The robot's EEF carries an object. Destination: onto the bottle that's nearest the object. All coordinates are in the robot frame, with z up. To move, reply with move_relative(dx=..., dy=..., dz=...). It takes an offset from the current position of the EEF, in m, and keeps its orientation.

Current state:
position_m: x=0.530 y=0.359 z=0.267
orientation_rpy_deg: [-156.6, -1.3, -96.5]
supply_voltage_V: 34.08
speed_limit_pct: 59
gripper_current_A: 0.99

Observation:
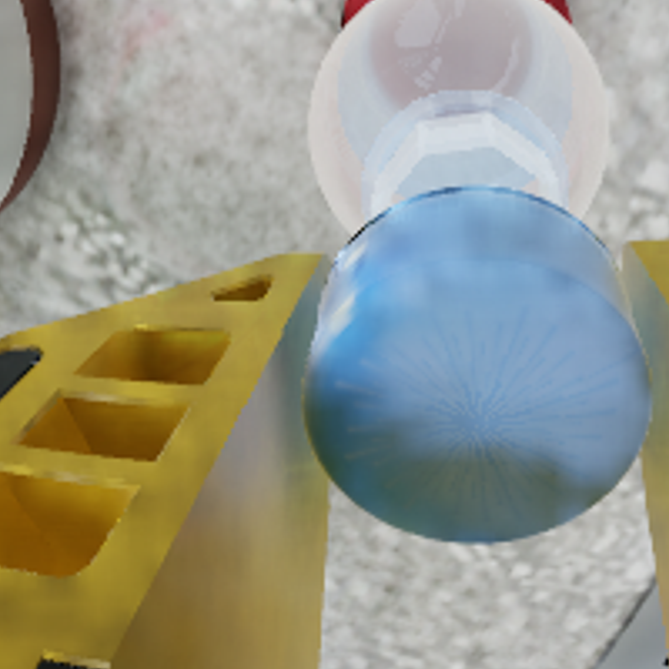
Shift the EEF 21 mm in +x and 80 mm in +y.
move_relative(dx=0.021, dy=0.080, dz=0.000)
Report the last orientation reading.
[-156.6, -1.3, -96.5]
